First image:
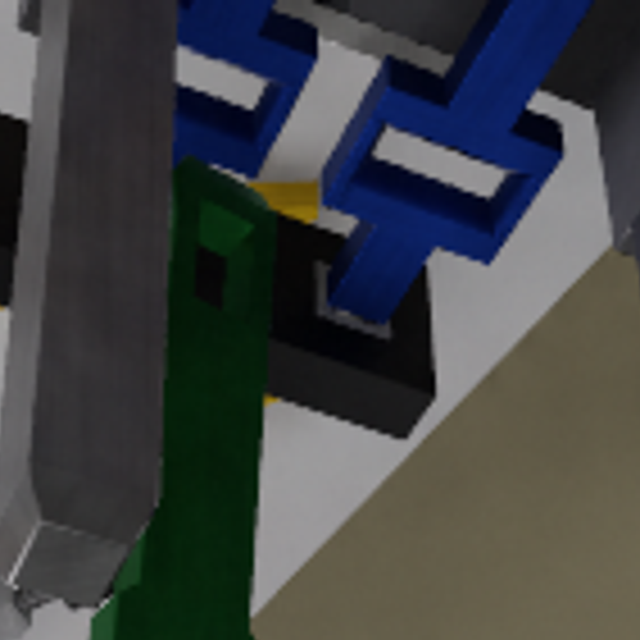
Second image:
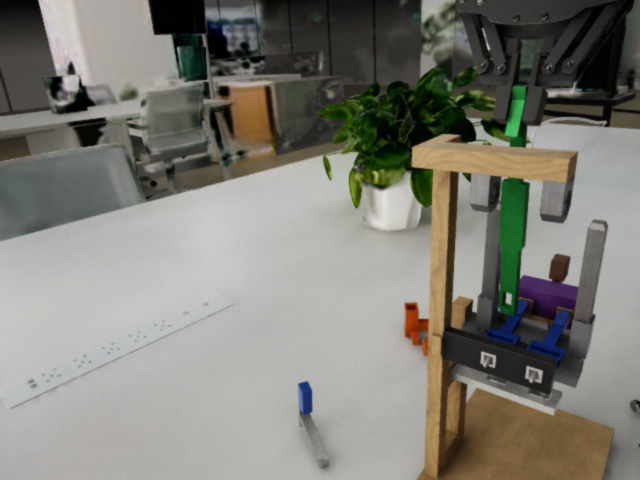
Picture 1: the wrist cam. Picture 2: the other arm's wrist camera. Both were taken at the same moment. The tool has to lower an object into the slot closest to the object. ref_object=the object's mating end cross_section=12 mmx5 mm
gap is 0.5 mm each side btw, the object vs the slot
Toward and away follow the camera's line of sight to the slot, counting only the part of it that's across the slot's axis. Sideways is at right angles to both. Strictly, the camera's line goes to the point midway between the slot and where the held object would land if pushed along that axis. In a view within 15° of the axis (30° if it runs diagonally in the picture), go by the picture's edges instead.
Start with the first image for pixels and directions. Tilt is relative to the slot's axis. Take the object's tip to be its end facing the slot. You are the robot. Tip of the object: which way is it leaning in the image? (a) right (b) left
a

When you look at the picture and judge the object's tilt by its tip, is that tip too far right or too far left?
The tip is too far right.

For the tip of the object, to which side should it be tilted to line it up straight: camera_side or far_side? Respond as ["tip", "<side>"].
["tip", "far_side"]

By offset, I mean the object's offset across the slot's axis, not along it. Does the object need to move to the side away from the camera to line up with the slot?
Yes

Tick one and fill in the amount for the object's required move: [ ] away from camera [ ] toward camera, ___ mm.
Away from camera, 1.9 mm

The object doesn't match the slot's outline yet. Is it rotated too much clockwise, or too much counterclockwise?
It's rotated too much clockwise.

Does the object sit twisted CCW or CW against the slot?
It sits twisted 10° CW.

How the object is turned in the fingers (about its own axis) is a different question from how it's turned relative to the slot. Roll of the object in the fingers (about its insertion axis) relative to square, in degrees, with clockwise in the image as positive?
9°

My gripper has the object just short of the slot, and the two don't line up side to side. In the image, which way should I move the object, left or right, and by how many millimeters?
Left, 2.8 mm

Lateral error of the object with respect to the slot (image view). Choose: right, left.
Right

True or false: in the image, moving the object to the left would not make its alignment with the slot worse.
True
